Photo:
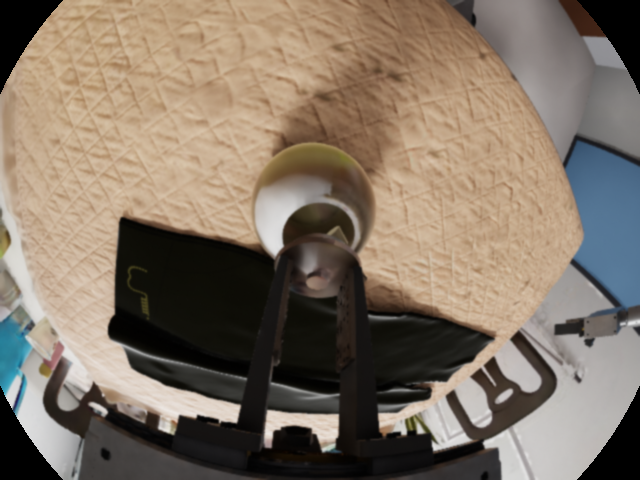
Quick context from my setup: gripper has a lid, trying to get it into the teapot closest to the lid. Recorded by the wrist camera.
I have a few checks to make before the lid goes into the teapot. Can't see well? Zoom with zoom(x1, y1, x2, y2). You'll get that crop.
zoom(230, 150, 410, 330)
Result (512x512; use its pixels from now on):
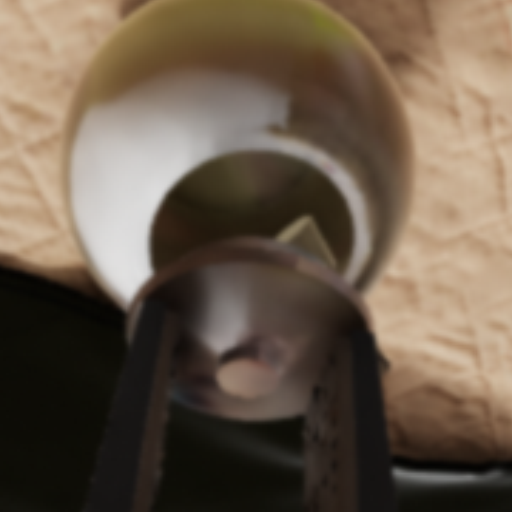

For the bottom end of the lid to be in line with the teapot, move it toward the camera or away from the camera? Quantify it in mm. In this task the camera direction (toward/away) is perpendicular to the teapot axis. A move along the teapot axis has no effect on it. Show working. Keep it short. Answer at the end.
Leading end at (252, 306), teapot at (252, 247)
Gap along the axis ≈ 4.6 mm
Pushed straight in, it lands at (250, 293)
Its miss has a component of 45.1 px away from the camera
Scale that way ≈ 4.4 px/mm
Offset = 45.1 / 4.4 = 10.2 mm
Answer: 10.2 mm toward

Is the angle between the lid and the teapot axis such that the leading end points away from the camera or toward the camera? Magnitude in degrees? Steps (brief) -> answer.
Leading end at (252, 306)
10 mm back along its center line: (249, 346)
If it were straight, that would be at (257, 337)
The difference has a component of 8.3 px away from the camera
At about 4.38 px/mm, that's 8.3 / 4.38 = 1.9 mm
Its rear end leans asin(1.9 / 10) = 11° that way, so its leading end points toward the camera
Answer: 11° toward

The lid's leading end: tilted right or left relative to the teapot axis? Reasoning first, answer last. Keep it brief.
Leading end at (252, 306)
10 mm back along its center line: (249, 346)
If it were straight, that would be at (257, 337)
The difference has a component of 9.3 px left
At about 5.54 px/mm, that's 9.3 / 5.54 = 1.7 mm
Its rear end leans asin(1.7 / 10) = 10° that way, so its leading end points right
Answer: right
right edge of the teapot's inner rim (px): (355, 228)
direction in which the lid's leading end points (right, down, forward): [0.04, -0.67, 0.74]
